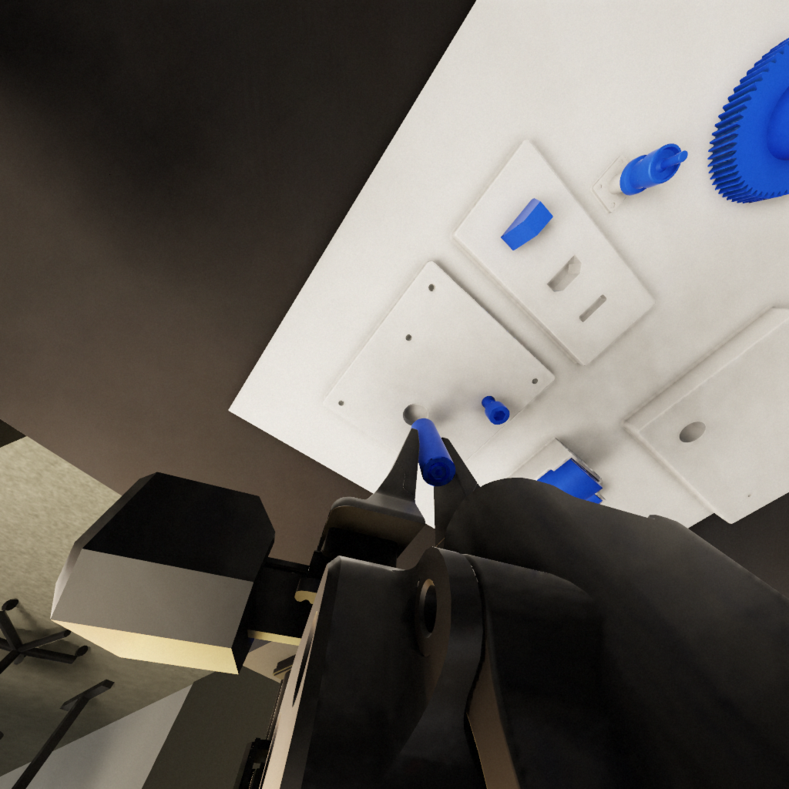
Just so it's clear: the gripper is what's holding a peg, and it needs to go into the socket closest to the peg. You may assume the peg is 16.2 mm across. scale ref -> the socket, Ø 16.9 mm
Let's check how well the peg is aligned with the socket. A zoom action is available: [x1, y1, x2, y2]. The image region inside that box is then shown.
[340, 380, 490, 530]
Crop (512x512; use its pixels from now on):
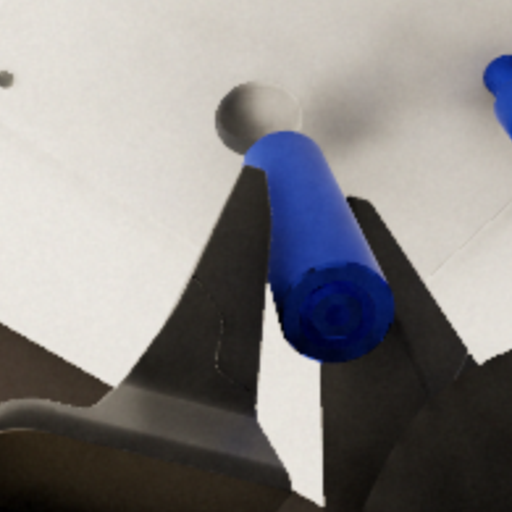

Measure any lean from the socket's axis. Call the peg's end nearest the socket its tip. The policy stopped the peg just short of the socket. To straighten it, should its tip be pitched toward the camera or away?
Its tip should be pitched toward the camera.

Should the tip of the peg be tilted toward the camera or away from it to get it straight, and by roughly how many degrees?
Toward the camera, 7°

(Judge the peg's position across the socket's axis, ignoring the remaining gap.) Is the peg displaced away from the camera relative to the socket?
Yes

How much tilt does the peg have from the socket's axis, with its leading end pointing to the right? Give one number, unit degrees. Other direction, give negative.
-3

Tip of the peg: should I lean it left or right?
Right.

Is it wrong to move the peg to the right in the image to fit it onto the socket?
Yes

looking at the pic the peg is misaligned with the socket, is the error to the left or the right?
to the right

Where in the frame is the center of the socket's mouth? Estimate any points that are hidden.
(258, 120)

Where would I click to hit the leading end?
(283, 169)

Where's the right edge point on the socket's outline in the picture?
(300, 111)

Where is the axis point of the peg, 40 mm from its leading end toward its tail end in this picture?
(325, 281)

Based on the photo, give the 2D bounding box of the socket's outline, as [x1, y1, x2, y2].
[215, 81, 301, 157]

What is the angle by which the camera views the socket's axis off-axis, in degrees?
29°

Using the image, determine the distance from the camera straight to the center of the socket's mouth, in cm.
17.6 cm

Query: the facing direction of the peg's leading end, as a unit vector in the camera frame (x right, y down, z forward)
[-0.05, -0.28, 0.96]

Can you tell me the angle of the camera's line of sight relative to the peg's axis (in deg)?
26°

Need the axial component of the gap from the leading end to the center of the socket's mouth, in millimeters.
11.2 mm

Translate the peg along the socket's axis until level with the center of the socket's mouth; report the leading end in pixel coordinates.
(276, 140)

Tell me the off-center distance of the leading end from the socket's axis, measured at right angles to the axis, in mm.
6.1 mm
